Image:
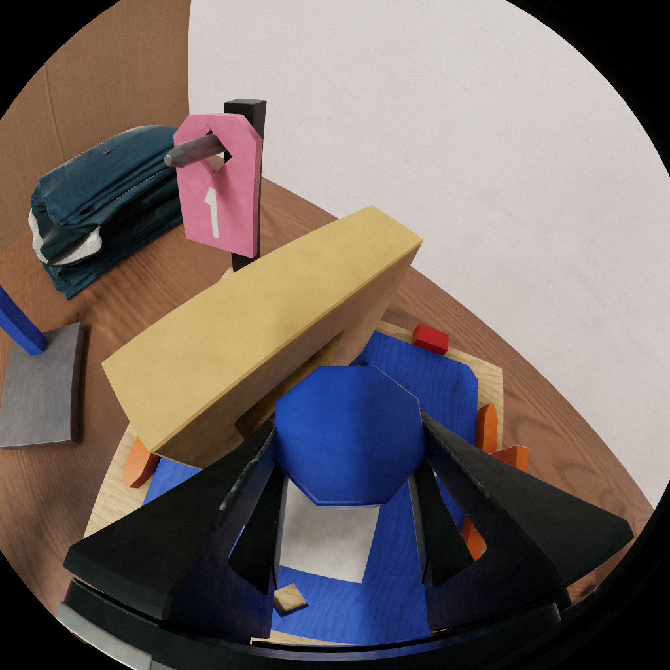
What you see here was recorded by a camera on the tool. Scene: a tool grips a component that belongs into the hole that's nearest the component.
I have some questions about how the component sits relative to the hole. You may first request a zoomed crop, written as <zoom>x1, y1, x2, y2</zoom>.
<zoom>150, 260, 440, 550</zoom>
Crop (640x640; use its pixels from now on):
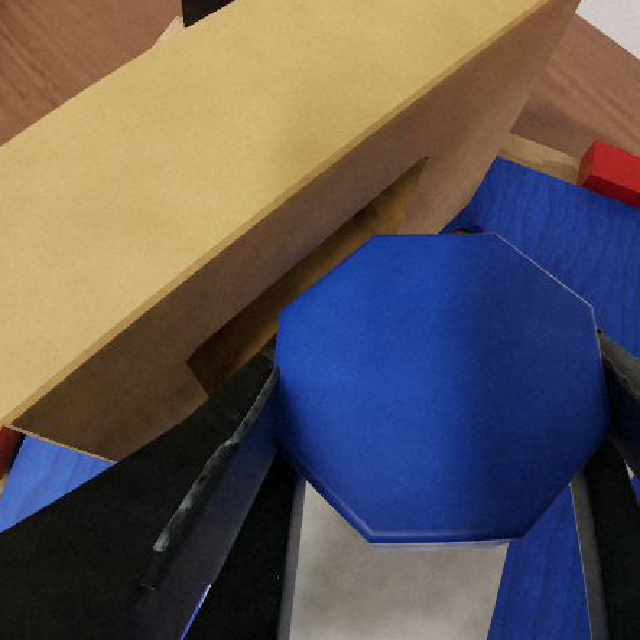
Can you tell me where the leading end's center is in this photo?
(335, 306)
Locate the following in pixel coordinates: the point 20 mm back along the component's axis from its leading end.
(426, 390)
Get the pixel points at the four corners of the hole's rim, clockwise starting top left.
(183, 358), (431, 149), (397, 234), (210, 400)
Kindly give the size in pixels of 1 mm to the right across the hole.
6.2
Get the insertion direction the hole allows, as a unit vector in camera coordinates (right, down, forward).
[-0.73, -0.64, 0.24]
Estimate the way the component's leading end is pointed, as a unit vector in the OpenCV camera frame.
[-0.72, -0.55, 0.43]
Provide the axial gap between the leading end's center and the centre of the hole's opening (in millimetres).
5
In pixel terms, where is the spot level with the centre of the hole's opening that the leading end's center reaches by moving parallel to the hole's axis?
(313, 284)
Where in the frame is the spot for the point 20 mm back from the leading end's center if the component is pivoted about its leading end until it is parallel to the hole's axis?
(427, 393)
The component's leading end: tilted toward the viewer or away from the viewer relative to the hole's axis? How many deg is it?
12° away
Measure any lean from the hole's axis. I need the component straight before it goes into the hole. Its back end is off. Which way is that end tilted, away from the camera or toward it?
Toward the camera.
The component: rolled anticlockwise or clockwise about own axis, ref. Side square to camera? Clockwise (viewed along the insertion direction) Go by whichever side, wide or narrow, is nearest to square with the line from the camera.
clockwise
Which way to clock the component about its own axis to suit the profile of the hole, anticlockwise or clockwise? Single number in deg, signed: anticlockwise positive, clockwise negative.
-3
